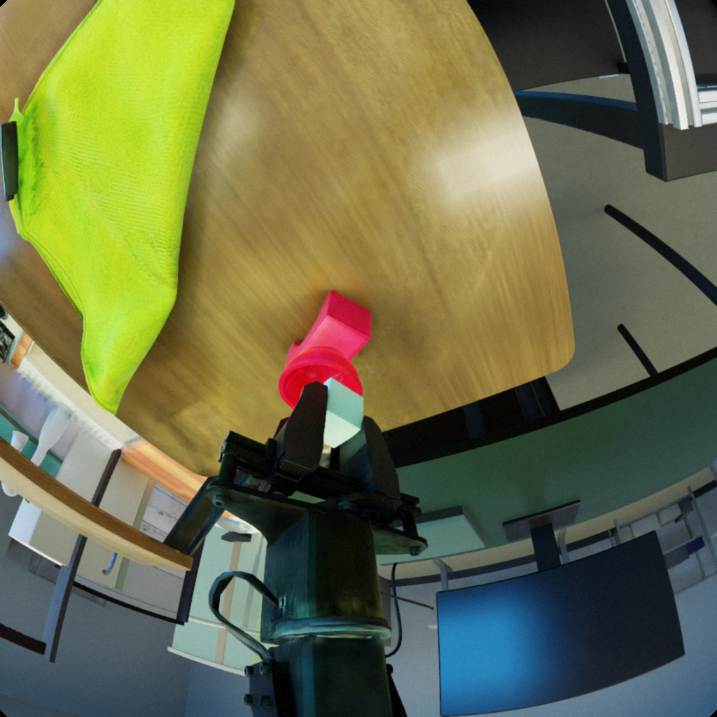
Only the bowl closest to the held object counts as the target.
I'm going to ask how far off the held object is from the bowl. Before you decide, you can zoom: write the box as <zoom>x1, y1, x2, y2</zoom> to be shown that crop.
<zoom>230, 320, 400, 490</zoom>
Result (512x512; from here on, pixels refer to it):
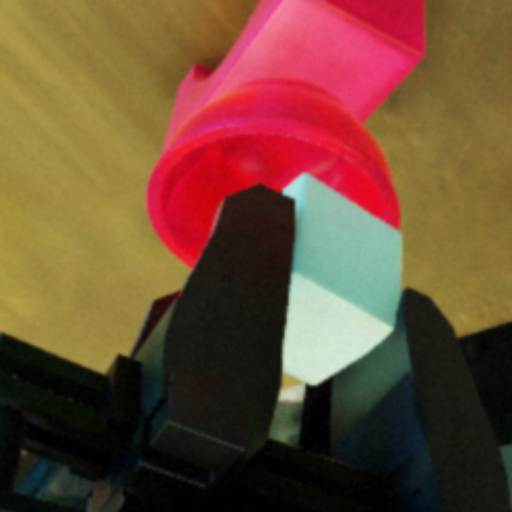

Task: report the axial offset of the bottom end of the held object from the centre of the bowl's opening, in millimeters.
2.5

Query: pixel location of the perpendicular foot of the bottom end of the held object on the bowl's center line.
(270, 228)

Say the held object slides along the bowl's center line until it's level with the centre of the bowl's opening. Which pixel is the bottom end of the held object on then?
(314, 222)

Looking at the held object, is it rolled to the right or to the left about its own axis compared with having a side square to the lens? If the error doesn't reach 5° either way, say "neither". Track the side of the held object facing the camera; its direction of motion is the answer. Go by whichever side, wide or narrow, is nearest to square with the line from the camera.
right

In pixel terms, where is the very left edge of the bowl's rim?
(158, 203)

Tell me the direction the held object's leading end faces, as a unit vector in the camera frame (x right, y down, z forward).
[0.02, -0.66, 0.75]

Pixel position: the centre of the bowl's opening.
(271, 218)

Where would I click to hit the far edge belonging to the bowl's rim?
(265, 288)

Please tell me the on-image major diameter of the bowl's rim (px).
229

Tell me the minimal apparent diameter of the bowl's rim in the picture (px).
152

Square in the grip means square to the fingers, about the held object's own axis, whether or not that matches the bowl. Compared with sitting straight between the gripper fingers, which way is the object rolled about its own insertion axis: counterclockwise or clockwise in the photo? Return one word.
clockwise

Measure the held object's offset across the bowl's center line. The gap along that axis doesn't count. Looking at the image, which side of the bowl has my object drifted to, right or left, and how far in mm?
Right, 8.0 mm

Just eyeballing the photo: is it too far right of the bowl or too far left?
It's too far right.

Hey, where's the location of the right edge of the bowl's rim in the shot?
(385, 231)

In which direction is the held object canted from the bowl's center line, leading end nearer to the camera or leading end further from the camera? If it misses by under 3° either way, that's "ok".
ok
